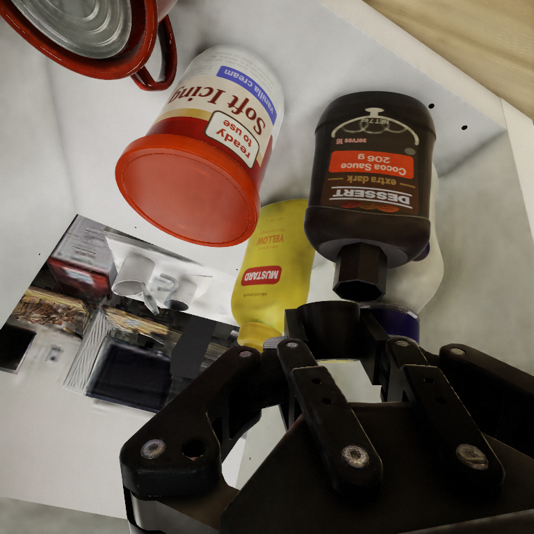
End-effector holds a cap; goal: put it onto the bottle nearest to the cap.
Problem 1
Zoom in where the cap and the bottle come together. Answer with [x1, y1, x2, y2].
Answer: [230, 230, 430, 430]
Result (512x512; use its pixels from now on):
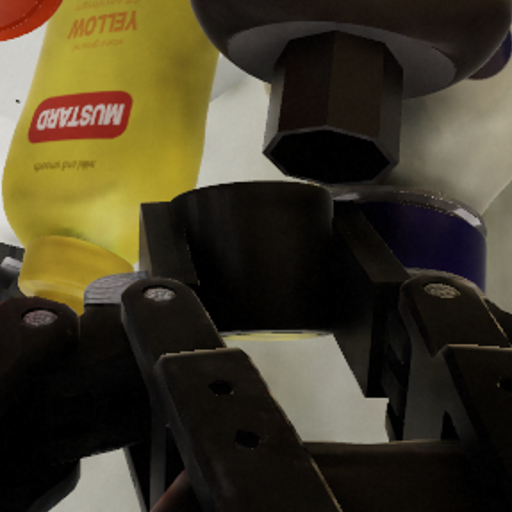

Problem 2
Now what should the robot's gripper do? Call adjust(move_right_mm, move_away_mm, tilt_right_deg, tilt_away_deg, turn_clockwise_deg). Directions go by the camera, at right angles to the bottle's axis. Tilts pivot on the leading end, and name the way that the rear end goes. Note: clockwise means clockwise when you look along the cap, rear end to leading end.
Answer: adjust(14.4, -1.2, -12, -11, 0)

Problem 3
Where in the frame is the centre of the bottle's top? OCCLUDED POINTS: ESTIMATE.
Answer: x=328, y=158

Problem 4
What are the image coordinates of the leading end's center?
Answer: x=249, y=200

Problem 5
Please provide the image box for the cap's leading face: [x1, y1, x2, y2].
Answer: [169, 179, 332, 217]

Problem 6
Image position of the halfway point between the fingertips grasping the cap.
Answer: x=243, y=246

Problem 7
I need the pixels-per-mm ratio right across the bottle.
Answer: 5.2

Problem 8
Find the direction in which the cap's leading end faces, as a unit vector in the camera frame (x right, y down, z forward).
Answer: [-0.01, -0.94, 0.35]

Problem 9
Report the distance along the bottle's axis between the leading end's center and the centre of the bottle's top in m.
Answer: 0.0110 m

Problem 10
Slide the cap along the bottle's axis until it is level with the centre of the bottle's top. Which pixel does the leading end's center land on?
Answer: x=256, y=151

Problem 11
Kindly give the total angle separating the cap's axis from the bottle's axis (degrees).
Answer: 16 deg
